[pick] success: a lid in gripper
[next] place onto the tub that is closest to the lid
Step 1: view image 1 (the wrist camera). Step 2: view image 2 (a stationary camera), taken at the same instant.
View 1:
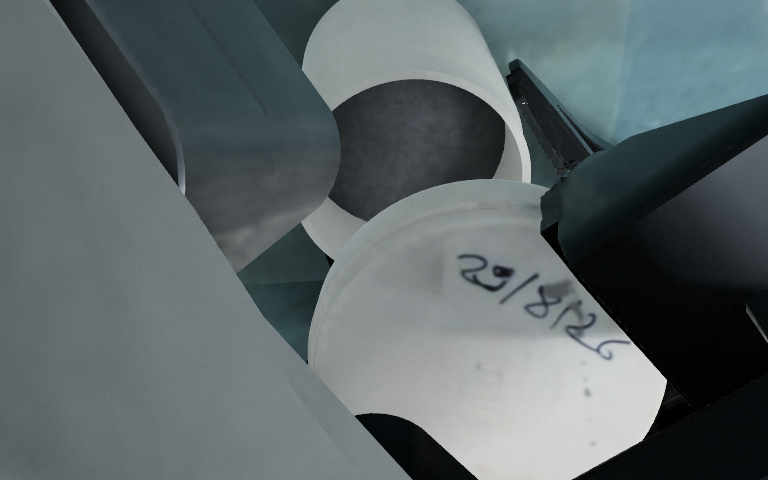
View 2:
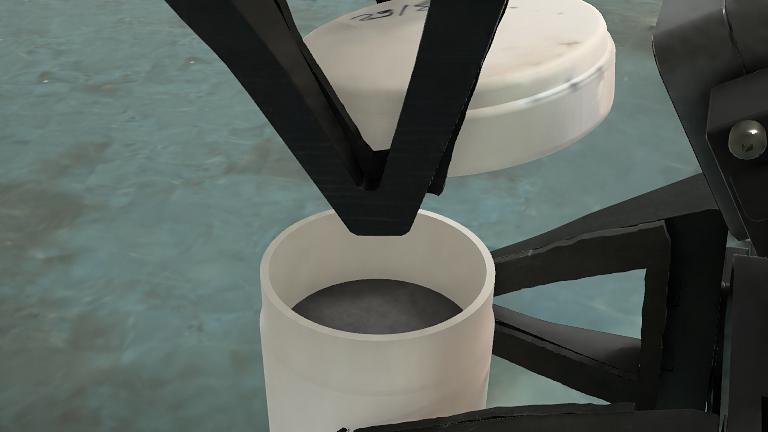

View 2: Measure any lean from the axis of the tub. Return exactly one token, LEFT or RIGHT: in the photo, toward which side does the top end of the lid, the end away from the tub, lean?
LEFT
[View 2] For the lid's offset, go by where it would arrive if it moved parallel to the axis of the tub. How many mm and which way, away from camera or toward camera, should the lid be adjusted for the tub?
1.4 mm away from the camera.
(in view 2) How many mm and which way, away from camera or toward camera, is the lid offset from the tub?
1.4 mm toward the camera.
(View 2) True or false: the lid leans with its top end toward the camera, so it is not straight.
False
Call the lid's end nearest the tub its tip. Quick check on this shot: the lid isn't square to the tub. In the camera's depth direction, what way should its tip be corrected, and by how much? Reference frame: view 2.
Away from the camera, 1.9°
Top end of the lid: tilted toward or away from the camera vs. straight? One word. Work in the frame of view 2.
away
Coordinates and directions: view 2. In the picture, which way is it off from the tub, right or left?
right
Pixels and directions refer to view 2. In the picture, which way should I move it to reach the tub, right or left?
left
